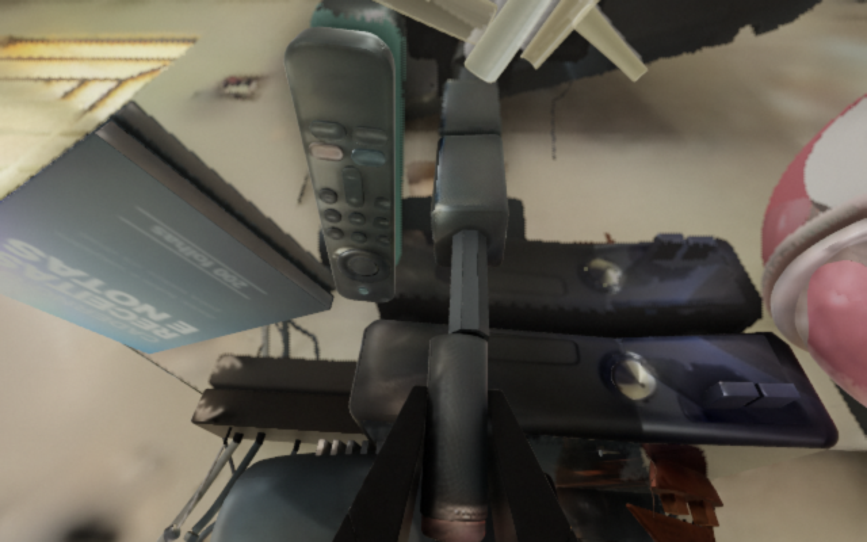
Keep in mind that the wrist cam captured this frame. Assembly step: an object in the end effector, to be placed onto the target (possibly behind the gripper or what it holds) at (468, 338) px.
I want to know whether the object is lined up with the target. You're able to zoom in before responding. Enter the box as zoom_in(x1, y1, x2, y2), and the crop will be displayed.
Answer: zoom_in(330, 280, 570, 520)
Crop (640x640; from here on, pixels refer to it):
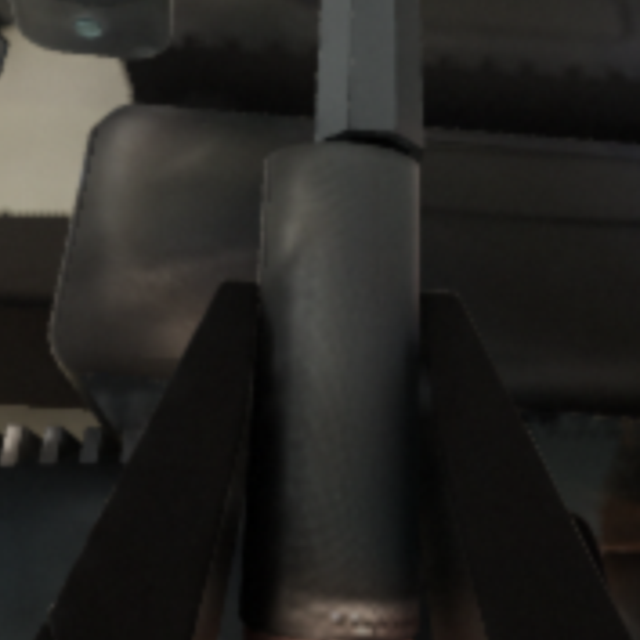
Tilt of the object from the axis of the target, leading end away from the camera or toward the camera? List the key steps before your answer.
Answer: If it were straight, the object would be seen about 64° from end-on
It's seen about 73° from end-on
Its tail end leans 73 - 64 = 9° away from the camera, so its leading end points toward the camera
Answer: toward
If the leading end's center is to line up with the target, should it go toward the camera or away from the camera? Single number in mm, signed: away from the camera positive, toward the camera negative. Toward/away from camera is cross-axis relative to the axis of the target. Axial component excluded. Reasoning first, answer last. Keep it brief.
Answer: Leading end at (341, 166), target at (368, 156)
Gap along the axis ≈ 1.7 mm
Pushed straight on, it lands at (341, 152)
Its miss has a component of 2.7 px toward the camera
Scale that way ≈ 4.1 px/mm
Offset = 2.7 / 4.1 = 0.7 mm
Answer: +0.7
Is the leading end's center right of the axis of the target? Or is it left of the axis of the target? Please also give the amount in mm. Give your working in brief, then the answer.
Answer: Leading end at (341, 166), target at (368, 156)
Gap along the axis ≈ 1.7 mm
Pushed straight on, it lands at (341, 152)
Its miss has a component of 26.5 px left
Scale that way ≈ 8.9 px/mm
Offset = 26.5 / 8.9 = 3.0 mm
Answer: 3.0 mm left
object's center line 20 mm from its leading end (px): (335, 357)
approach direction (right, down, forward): [0.06, -0.79, 0.61]
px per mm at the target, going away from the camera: 4.1
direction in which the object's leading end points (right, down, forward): [0.06, -0.88, 0.47]
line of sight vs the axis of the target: 63 degrees
